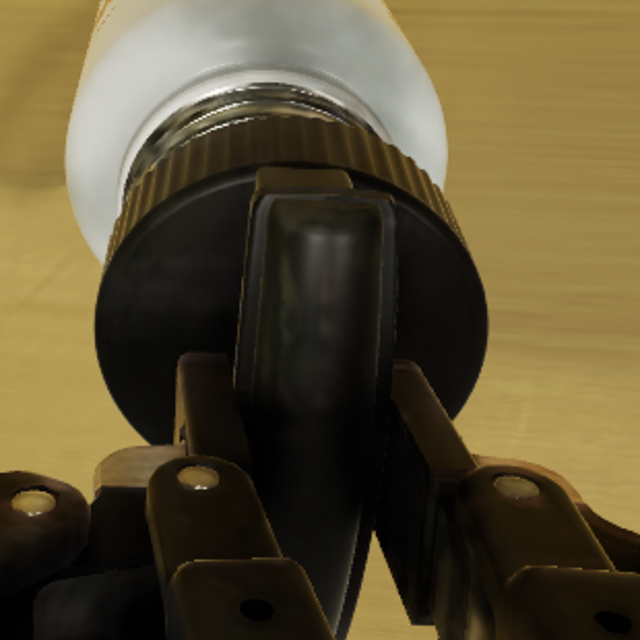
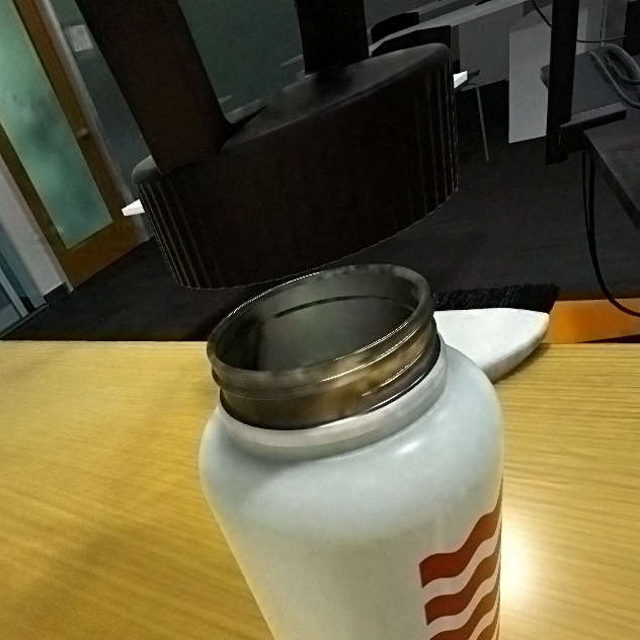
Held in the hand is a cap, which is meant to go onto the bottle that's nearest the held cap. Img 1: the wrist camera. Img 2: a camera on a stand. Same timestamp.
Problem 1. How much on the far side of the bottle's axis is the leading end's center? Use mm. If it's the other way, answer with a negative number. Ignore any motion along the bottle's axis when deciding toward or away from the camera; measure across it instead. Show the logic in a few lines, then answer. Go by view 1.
View 1: leading end at (281, 279), bottle at (263, 244)
View 2: leading end at (305, 223), bottle at (311, 312)
Let g be the gap along the axis, d the offset away from view 1's camera, and s the offset to the right in view 1
s ≈ 2.6 mm
In view 1 it looks 7.0 mm out along the axis: 0.47 g + 0.88 d - 0.01 s = 7.0
In view 2 it looks 19.6 mm out along the axis: 0.92 g - 0.35 d - 0.15 s = 19.6
Solving: g = 20.6 mm, d = -3.0 mm
Final answer: -3.0

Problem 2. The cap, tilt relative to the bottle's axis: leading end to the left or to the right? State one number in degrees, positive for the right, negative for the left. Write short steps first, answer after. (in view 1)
Leading end at (281, 279)
50 mm back along its center line: (296, 441)
If it were straight, that would be at (303, 441)
The difference has a component of 6.9 px to the left
At about 6.68 px/mm, that's 6.9 / 6.68 = 1.0 mm
Its back end leans asin(1.0 / 50) = 1° that way, so its leading end points to the right
Final answer: 1
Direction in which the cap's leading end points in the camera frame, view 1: [0.11, -0.45, 0.89]
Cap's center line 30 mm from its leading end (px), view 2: (267, 68)
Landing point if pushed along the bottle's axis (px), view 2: (323, 305)
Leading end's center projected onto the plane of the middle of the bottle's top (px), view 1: (274, 230)
